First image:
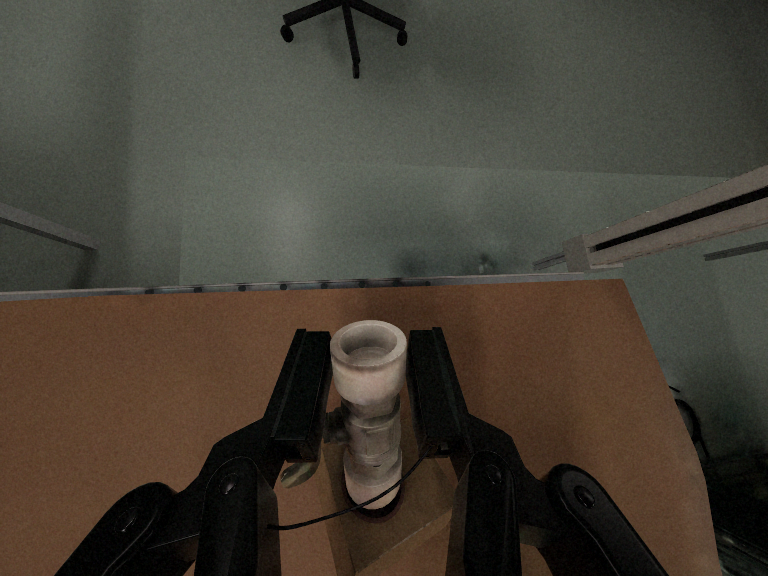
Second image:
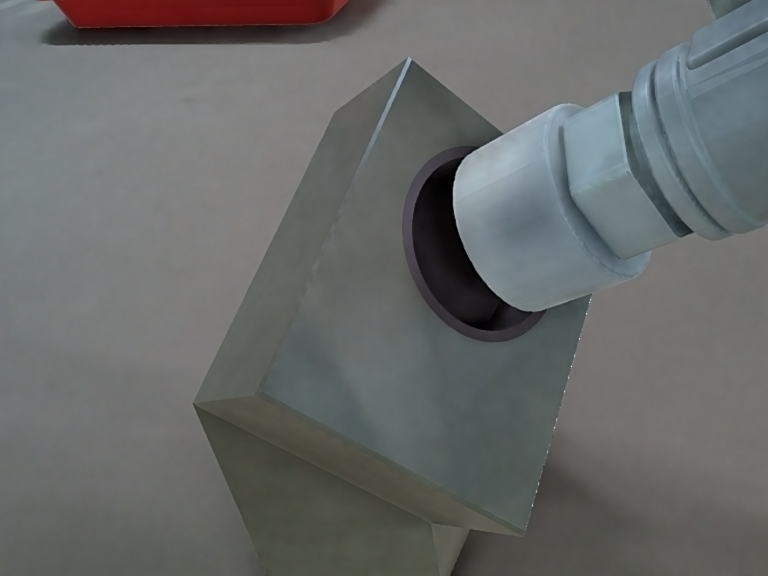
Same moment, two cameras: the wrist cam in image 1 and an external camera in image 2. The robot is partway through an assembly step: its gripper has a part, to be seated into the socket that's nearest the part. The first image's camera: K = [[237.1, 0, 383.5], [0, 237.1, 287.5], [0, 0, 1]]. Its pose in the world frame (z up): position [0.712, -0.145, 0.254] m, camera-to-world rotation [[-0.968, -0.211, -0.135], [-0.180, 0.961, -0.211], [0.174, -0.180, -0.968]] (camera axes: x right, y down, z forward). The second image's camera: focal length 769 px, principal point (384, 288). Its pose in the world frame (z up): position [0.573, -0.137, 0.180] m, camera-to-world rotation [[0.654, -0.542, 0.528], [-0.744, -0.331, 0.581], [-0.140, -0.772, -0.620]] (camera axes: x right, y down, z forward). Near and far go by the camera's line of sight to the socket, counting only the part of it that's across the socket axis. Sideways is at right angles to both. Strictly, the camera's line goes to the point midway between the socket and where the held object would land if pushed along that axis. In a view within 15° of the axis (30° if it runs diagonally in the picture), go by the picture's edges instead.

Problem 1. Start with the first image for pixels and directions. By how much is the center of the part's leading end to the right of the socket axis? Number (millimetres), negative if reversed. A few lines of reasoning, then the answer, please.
Leading end at (373, 475), socket at (373, 480)
Gap along the axis ≈ 6.3 mm
Pushed straight in, it lands at (371, 481)
Its miss has a component of 2.1 px left
Scale that way ≈ 1.69 px/mm
Offset = 2.1 / 1.69 = 1.2 mm
Final answer: -1.2
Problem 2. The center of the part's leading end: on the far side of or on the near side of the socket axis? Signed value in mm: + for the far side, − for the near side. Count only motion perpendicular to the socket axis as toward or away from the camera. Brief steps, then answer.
The first image: leading end at (373, 475), socket at (373, 480)
The second image: leading end at (509, 230), socket at (485, 242)
Let g be the gap along the axis, d the offset away from the first image's camera, and s the offset to the right in the first image
s ≈ -1.3 mm
In the first image it looks 2.3 mm out along the axis: 0.5 g + 0.86 d + 0.01 s = 2.3
In the second image it looks 5.2 mm out along the axis: 0.67 g - 0.08 d - 0.74 s = 5.2
Solving: g = 6.2 mm, d = -0.9 mm
Final answer: -0.9
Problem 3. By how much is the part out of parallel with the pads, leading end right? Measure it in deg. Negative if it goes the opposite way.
1
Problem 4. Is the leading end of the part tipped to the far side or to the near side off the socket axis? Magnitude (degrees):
far side, 6 degrees
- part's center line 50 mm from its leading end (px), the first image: (371, 418)
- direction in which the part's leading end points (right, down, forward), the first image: [0.00, 0.92, 0.40]
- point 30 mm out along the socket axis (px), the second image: (599, 204)
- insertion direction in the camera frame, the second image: [-0.53, 0.17, 0.83]
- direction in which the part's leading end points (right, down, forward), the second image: [-0.68, 0.30, 0.67]
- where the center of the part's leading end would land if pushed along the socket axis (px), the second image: (489, 237)
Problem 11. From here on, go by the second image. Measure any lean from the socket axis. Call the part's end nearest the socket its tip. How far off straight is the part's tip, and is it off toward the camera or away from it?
14°, toward the camera
